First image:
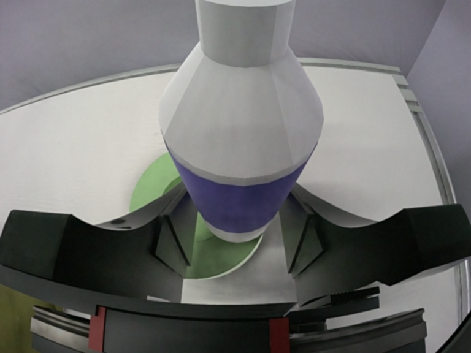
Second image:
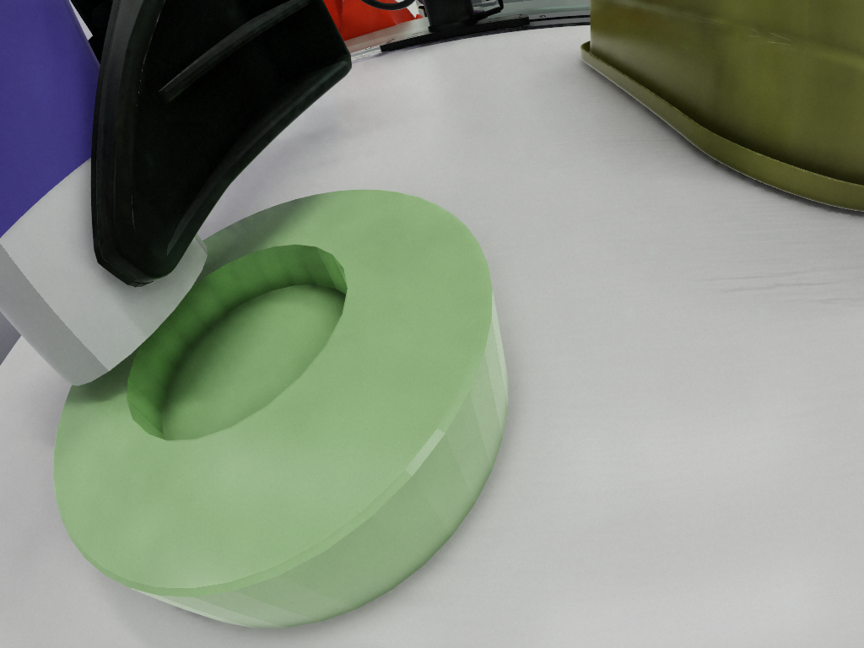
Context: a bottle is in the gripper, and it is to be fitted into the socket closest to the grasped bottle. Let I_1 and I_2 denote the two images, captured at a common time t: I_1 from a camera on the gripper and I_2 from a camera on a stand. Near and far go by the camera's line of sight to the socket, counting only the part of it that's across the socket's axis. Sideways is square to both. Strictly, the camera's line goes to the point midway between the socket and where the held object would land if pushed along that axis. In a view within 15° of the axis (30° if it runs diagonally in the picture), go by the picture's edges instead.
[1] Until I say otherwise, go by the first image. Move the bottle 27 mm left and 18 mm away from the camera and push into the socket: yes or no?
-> No. Tilt the bottle's top 4° left and 2° away from the camera, pivoting on its lower end. Then make that move, and slide it straight in.
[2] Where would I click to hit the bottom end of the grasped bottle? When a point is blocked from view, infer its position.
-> (237, 206)
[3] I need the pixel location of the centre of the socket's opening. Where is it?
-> (193, 204)
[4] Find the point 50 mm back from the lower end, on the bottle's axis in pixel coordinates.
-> (238, 176)
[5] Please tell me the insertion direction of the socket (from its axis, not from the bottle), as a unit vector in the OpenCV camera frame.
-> [0.07, 0.41, 0.91]
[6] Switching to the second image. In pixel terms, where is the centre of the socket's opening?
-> (225, 326)
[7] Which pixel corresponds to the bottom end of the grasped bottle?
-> (130, 306)
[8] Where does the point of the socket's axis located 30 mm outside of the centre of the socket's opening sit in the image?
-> (146, 205)
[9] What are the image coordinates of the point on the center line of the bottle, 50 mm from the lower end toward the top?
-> (15, 143)
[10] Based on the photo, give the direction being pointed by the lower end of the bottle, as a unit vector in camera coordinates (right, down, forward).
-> [0.30, 0.69, 0.66]
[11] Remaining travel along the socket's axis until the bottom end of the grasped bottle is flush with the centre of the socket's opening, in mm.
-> 6 mm
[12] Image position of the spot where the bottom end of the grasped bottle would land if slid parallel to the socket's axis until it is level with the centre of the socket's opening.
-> (143, 324)
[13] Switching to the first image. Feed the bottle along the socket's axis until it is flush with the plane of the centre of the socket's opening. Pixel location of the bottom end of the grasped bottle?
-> (237, 209)
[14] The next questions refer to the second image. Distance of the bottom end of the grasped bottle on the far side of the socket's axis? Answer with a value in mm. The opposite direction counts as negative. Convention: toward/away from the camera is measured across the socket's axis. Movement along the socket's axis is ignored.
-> 29
